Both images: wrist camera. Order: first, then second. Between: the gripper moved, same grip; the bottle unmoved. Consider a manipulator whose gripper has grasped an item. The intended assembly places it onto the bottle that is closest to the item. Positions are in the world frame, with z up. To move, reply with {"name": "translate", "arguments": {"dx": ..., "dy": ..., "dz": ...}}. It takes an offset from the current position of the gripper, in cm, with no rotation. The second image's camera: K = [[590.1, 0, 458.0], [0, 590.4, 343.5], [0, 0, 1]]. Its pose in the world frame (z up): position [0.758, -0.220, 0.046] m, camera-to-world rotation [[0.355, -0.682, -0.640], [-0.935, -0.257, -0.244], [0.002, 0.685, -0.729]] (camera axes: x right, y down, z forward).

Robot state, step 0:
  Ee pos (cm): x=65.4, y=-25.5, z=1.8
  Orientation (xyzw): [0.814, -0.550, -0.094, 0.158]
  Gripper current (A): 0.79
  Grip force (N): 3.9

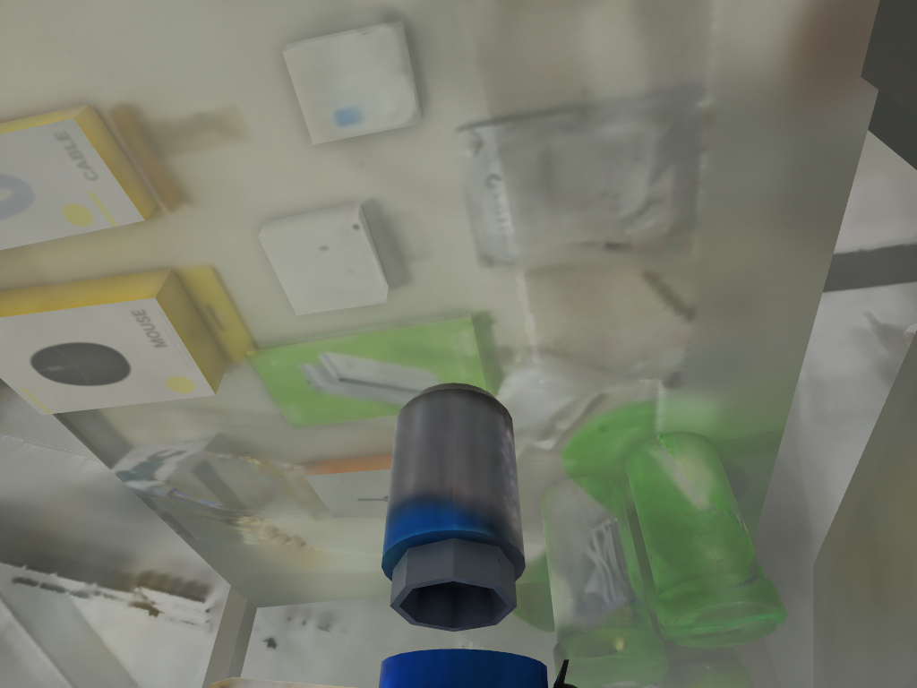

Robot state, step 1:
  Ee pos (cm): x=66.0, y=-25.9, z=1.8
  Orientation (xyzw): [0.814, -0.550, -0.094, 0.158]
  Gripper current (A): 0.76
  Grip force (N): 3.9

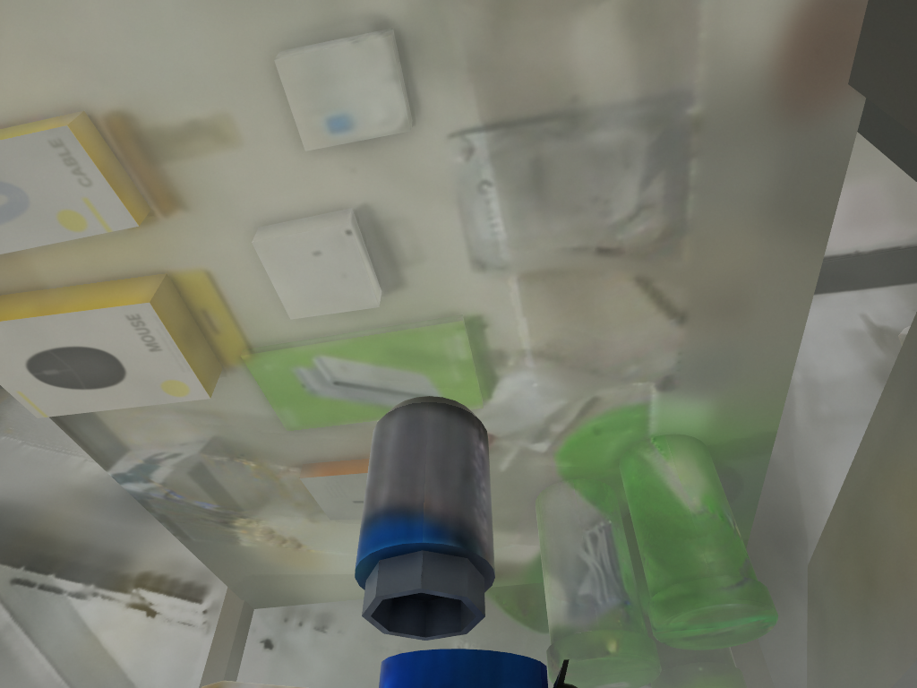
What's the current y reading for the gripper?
-25.9

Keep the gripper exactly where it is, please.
{"name": "translate", "arguments": {"dx": 0.0, "dy": 0.0, "dz": 0.0}}

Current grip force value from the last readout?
3.9 N

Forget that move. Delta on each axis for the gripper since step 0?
x=0.6, y=-0.4, z=0.0
